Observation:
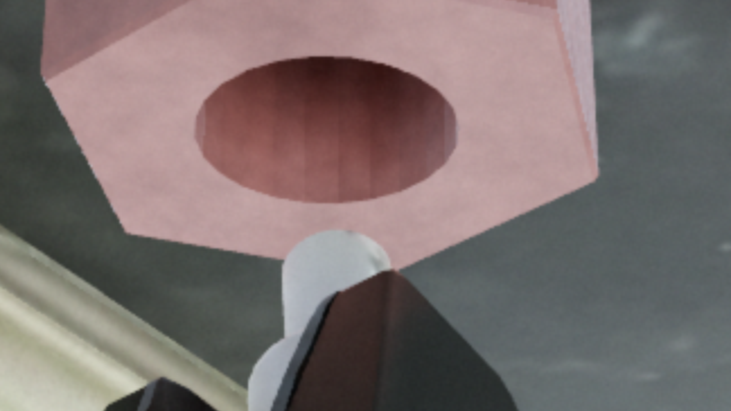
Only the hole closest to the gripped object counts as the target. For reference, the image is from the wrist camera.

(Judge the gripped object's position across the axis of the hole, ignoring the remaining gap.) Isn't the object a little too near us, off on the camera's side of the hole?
No

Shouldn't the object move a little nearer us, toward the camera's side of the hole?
Yes

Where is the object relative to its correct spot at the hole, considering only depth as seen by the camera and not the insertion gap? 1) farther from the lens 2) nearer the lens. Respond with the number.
1

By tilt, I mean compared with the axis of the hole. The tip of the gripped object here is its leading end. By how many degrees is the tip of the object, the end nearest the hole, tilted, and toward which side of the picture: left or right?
2.9° to the left

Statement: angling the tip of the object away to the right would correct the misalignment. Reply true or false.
true

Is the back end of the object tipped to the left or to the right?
right

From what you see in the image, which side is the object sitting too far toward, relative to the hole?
The right

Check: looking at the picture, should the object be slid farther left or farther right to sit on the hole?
Farther left

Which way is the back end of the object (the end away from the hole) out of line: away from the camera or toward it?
Toward it

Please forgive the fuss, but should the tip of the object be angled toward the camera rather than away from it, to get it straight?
Yes
